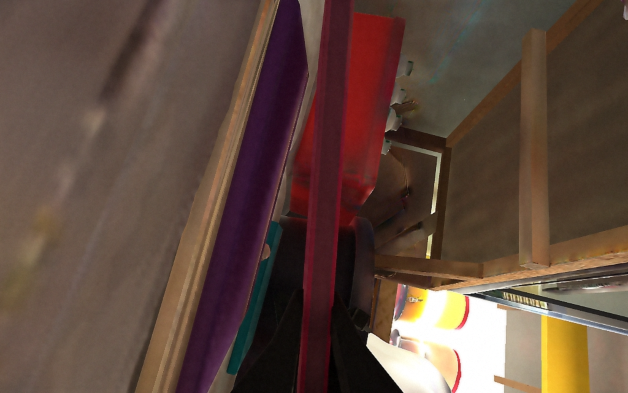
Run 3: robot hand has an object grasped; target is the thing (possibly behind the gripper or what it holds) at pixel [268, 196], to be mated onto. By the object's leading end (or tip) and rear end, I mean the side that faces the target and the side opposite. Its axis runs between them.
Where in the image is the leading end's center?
(309, 207)
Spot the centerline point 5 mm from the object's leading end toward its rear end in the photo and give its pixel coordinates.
(318, 207)
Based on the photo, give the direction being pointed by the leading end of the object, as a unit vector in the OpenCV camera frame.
[-1.00, -0.07, -0.02]
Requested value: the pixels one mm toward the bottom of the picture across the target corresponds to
1.5
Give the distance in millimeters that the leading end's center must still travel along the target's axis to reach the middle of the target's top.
28.1 mm
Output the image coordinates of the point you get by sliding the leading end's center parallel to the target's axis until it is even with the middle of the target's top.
(261, 194)
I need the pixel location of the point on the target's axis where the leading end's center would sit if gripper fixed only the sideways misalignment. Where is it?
(309, 207)
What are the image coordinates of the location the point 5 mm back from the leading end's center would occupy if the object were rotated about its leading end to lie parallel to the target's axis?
(318, 209)
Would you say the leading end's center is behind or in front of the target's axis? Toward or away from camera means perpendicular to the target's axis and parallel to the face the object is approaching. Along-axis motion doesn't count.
In front
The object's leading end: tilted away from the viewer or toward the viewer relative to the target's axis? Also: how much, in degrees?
1° toward
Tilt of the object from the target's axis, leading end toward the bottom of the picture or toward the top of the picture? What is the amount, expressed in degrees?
10° down
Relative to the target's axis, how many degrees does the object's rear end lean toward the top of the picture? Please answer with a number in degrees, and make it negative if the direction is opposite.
10
